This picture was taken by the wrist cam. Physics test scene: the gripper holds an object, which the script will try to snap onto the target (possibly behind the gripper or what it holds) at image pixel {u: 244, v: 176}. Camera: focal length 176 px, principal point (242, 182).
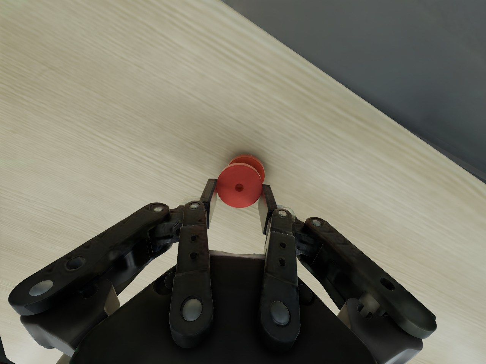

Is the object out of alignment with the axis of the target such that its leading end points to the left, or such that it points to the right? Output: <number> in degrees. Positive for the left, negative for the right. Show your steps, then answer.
Leading end at (239, 183)
10 mm back along its center line: (239, 187)
If it were straight, that would be at (238, 189)
The difference has a component of 0.6 px to the right
At about 1.27 px/mm, that's 0.6 / 1.27 = 0.5 mm
Its rear end leans asin(0.5 / 10) = 3° that way, so its leading end points to the left
Final answer: 3

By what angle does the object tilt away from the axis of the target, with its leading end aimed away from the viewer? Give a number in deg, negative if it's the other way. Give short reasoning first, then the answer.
If it were straight, the object would be seen about 28° from end-on
It's seen about 19° from end-on
Its rear end leans 28 - 19 = 9° toward the viewer, so its leading end points away from the viewer
Final answer: 9

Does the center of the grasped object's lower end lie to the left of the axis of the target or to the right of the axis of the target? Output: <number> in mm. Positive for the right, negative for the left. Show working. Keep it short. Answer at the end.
Leading end at (239, 183), target at (244, 176)
Gap along the axis ≈ 15.8 mm
Pushed straight on, it lands at (241, 175)
Its miss has a component of 3.9 px to the left
Scale that way ≈ 1.09 px/mm
Offset = 3.9 / 1.09 = 3.6 mm
Final answer: -3.6

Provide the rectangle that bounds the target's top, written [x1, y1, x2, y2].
[225, 157, 264, 193]

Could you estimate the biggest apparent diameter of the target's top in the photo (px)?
40 px

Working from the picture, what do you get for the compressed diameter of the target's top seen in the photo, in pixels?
36 px

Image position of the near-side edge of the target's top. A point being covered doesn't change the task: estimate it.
(248, 157)

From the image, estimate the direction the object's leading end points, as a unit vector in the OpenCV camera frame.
[0.00, -0.31, 0.95]

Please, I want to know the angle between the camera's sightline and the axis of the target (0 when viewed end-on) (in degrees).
25°
